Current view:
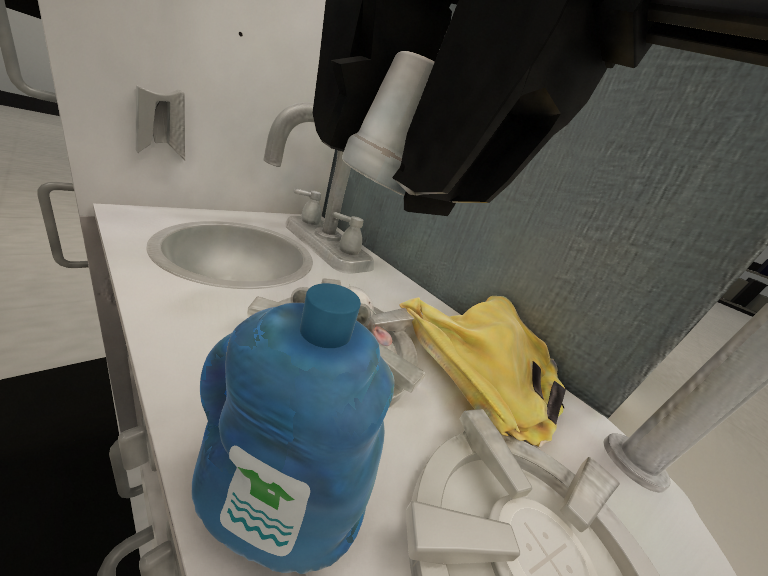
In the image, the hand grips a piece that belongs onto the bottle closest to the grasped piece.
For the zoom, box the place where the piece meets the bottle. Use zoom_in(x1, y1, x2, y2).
zoom_in(210, 80, 470, 340)
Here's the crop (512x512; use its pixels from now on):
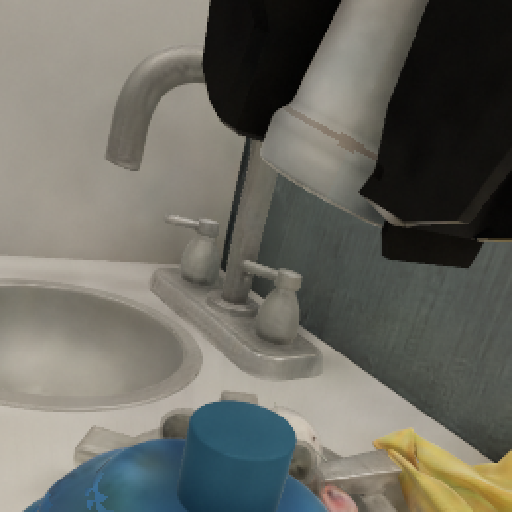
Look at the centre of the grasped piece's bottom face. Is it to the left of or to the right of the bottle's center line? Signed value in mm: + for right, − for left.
+5.6
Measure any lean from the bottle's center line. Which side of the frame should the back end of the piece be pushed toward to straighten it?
Left
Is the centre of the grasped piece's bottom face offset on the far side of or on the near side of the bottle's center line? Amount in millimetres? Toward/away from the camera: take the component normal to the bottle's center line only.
far side, 5.8 mm
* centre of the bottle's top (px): (245, 426)
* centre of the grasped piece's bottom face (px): (350, 200)
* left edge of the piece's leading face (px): (258, 154)
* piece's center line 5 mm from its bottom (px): (367, 162)
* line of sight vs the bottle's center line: 59°
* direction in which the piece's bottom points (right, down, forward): [-0.43, 0.81, 0.41]
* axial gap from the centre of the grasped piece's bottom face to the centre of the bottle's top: 32.6 mm
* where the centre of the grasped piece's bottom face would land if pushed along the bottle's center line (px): (287, 417)
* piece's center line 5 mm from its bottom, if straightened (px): (362, 159)
